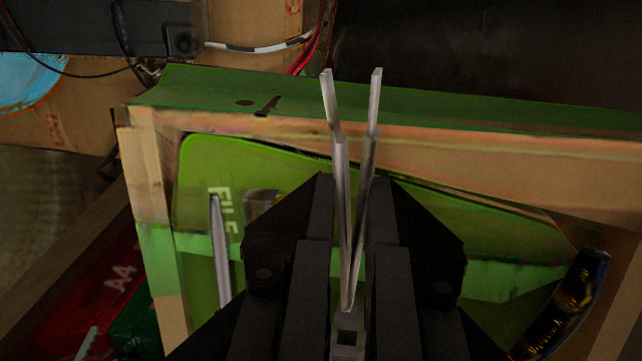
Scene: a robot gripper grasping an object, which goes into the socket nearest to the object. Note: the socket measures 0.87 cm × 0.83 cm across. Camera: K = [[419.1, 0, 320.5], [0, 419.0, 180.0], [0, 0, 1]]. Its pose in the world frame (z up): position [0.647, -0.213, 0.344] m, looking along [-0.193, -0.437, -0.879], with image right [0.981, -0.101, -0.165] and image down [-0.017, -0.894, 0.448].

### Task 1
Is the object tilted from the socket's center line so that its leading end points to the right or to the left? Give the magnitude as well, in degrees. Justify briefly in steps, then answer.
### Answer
Leading end at [347, 306]
50 mm back along its center line: [352, 211]
If it were straight, that would be at [351, 200]
The difference has a component of 1.5 px to the right
At about 2.87 px/mm, that's 1.5 / 2.87 = 0.5 mm
Its back end leans asin(0.5 / 50) = 1° that way, so its leading end points to the left
=> Left, 1°

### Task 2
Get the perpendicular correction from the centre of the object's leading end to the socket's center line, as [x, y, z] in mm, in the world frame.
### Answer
[0.0, 0.0, -1.5]

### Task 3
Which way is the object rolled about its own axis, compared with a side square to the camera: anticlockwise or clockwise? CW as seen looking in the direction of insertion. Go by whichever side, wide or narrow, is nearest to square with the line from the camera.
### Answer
Clockwise

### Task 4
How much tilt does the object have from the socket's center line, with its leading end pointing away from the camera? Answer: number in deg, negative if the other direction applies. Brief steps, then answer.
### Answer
Leading end at [347, 306]
50 mm back along its center line: [352, 211]
If it were straight, that would be at [351, 200]
The difference has a component of 9.9 px nearer to the camera
At about 1.45 px/mm, that's 9.9 / 1.45 = 6.8 mm
Its back end leans asin(6.8 / 50) = 8° that way, so its leading end points further from the camera
=> 8

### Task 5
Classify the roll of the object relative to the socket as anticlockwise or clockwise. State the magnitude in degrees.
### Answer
Clockwise, 10°

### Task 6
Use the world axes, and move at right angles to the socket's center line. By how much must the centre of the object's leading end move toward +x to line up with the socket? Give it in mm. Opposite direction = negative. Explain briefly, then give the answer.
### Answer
Move to the right ≈ 0.1 mm, along [0.99, -0.10, -0.08]
Move further from the camera ≈ 1.5 mm, along [-0.08, 0.01, -1.00]
x: 0.1 × 0.99 + 1.5 × -0.08 = 0.0 mm
=> 0.0

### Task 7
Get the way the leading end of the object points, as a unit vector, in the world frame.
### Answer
[-0.12, -0.98, -0.13]

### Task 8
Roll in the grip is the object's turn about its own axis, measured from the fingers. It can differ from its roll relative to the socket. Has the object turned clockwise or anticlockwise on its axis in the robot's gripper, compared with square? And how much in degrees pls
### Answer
Clockwise, 14°

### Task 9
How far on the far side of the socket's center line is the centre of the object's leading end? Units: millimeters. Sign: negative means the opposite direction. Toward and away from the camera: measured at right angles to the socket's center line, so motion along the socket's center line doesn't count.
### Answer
-1.5

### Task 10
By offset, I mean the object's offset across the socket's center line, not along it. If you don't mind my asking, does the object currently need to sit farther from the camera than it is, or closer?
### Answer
farther

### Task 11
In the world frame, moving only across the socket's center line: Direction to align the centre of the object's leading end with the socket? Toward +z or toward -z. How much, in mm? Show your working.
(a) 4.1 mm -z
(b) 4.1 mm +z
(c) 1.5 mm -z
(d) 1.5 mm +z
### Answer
Move to the right ≈ 0.1 mm, along [0.99, -0.10, -0.08]
Move further from the camera ≈ 1.5 mm, along [-0.08, 0.01, -1.00]
z: 0.1 × -0.08 + 1.5 × -1.0 = -1.5 mm
=> c

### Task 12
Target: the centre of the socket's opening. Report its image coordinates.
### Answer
[346, 337]

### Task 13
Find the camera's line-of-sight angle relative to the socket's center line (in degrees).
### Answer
43°

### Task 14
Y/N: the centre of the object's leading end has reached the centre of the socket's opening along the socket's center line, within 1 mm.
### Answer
No

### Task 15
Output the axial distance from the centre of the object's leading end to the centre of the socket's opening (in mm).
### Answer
19.1 mm

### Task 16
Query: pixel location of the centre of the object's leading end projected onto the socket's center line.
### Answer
[347, 304]

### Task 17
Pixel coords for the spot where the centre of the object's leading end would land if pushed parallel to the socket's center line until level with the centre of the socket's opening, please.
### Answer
[346, 340]

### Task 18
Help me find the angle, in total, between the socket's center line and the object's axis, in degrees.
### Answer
8°
